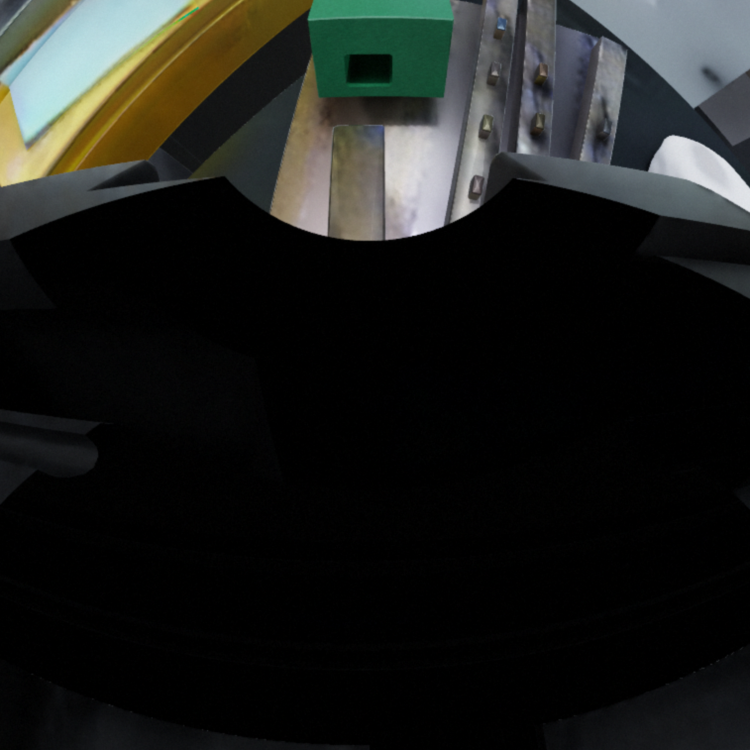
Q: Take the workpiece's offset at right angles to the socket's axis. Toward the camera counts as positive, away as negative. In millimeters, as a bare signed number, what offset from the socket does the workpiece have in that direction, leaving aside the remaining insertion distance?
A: -5
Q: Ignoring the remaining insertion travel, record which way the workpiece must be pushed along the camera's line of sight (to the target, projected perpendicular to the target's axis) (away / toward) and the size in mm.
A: Toward, 5 mm
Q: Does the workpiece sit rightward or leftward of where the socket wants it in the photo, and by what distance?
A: Leftward, 2 mm
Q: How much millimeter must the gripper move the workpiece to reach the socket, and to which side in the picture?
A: 2 mm to the right
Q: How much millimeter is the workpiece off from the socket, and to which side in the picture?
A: 2 mm to the left
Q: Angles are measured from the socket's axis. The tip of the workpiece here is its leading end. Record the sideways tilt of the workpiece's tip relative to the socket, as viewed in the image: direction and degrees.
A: Left, 2°
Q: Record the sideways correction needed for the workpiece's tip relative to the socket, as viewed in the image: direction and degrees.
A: Right, 2°
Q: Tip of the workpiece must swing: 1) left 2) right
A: 2
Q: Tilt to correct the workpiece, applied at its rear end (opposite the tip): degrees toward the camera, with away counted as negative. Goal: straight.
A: 11°
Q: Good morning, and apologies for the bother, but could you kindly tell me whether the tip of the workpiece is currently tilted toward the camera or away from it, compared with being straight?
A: Toward
